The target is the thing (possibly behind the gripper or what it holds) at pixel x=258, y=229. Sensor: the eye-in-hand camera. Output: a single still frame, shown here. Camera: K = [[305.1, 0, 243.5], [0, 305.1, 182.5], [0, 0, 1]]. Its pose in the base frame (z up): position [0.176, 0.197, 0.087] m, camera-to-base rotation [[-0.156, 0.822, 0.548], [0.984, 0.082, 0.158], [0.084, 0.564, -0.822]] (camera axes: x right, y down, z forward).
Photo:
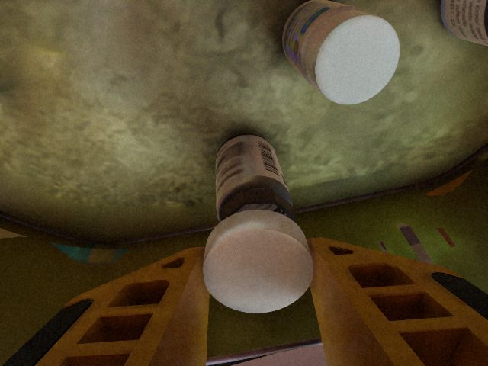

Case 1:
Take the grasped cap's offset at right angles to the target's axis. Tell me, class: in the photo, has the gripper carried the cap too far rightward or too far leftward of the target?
It has carried it too far leftward.

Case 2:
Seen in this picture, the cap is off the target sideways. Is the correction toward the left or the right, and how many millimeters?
Toward the right, 1.9 mm

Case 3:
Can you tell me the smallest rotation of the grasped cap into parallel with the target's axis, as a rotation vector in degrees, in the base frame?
[-5, 7, 0]

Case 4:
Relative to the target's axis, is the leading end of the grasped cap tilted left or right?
right

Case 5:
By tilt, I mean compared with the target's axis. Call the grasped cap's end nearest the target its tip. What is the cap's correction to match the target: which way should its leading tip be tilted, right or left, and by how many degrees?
Left, 3 degrees

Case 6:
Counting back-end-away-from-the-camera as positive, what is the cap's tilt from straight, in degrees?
-8 degrees

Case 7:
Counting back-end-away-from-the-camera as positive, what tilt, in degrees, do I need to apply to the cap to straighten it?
8 degrees

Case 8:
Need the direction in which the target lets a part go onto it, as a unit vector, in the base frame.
[0.00, 0.00, -1.00]

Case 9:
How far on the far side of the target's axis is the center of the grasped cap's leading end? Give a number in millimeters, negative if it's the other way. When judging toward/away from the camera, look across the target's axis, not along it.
-1.0

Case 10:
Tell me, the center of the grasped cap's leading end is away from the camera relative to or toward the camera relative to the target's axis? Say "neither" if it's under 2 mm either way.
neither
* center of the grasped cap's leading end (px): (256, 251)
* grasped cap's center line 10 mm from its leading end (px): (258, 273)
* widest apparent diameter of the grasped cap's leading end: 101 px
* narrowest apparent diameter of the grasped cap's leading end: 80 px
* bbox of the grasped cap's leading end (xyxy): [205, 208, 307, 288]
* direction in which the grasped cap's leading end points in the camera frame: [-0.01, -0.46, 0.89]
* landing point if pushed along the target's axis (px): (252, 227)
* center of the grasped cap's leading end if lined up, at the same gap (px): (262, 253)
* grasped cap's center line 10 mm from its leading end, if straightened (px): (260, 276)
